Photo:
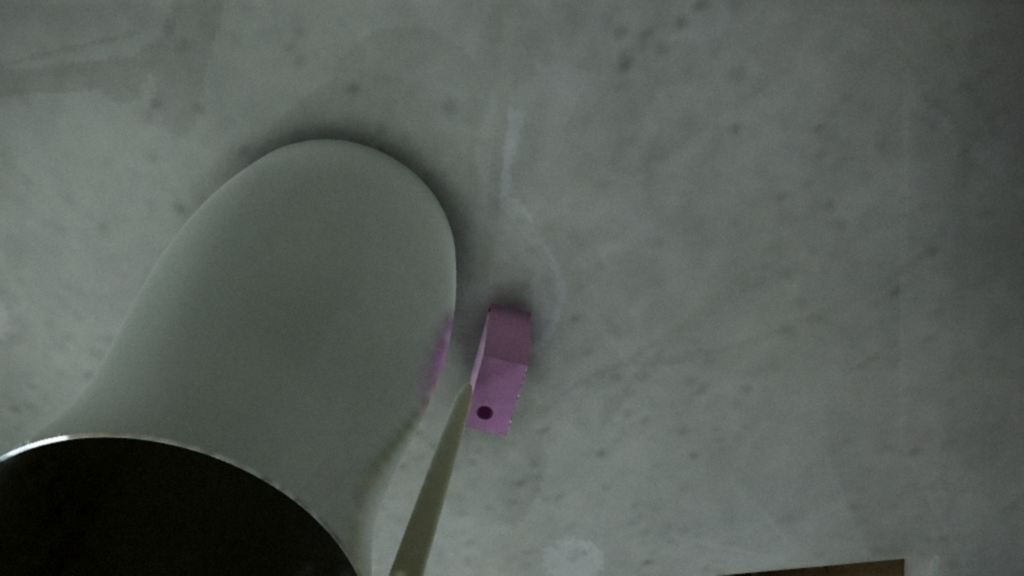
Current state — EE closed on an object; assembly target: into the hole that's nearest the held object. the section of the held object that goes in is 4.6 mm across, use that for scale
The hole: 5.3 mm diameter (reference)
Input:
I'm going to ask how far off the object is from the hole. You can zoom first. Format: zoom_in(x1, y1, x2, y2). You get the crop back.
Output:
zoom_in(410, 330, 540, 460)
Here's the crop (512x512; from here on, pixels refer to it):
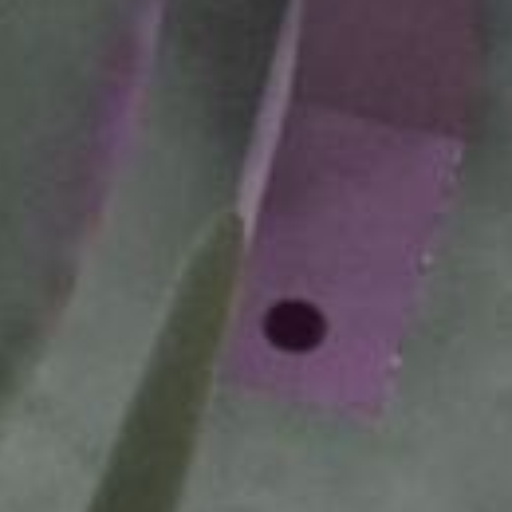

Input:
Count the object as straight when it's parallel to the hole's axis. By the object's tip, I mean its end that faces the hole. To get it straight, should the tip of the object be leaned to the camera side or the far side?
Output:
Lean it 17° to the camera side.

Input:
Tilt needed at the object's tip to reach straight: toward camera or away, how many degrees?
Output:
Toward, 17°

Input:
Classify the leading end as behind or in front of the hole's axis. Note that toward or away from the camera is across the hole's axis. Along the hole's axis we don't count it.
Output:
In front

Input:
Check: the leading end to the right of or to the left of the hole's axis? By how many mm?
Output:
Left, 7 mm

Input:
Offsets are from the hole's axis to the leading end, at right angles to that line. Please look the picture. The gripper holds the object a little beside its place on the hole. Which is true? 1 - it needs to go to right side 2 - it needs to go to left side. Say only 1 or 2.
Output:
1

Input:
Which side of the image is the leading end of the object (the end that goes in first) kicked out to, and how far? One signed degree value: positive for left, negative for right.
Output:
-2°
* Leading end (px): (229, 222)
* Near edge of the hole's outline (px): (298, 299)
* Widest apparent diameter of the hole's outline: 64 px
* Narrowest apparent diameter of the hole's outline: 52 px
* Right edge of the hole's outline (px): (326, 330)
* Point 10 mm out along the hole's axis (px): (285, 398)
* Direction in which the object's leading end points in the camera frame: [0.05, -0.18, 0.98]
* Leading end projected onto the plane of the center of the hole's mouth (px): (231, 209)
